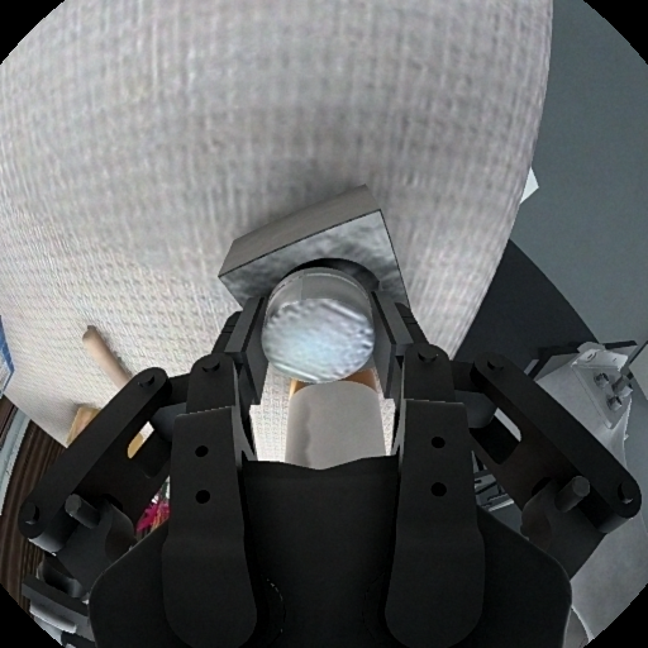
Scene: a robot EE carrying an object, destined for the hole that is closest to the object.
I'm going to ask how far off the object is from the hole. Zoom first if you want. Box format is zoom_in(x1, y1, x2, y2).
zoom_in(210, 140, 460, 390)
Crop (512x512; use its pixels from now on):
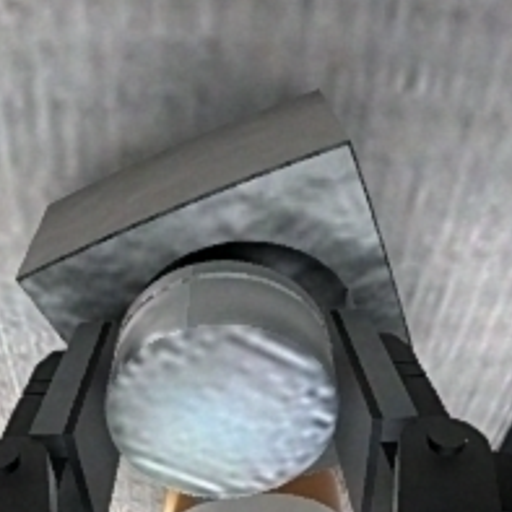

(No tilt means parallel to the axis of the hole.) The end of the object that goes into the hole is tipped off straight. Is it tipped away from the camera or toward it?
away

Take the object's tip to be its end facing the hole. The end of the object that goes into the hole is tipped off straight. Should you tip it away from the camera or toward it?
toward

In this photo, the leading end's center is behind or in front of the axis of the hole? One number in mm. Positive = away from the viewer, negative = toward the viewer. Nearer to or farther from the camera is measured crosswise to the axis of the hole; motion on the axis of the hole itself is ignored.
-0.4

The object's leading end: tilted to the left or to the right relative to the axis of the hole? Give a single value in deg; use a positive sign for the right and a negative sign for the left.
0.2

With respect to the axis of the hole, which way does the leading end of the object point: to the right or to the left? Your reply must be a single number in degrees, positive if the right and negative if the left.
0.2

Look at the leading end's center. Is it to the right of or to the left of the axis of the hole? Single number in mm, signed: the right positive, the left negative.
-4.2

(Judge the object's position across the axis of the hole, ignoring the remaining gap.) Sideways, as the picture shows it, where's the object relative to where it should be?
Too far left

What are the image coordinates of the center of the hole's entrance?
[244, 340]

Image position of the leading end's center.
[223, 356]

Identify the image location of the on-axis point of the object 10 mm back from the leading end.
[224, 388]

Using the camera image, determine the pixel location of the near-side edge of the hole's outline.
[239, 240]

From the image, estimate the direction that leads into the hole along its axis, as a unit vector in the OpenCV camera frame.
[-0.04, -0.69, 0.72]

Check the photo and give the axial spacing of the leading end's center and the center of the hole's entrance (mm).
4.9

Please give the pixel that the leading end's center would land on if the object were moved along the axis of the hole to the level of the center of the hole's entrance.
[222, 339]

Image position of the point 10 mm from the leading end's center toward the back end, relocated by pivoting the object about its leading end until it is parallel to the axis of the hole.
[225, 393]
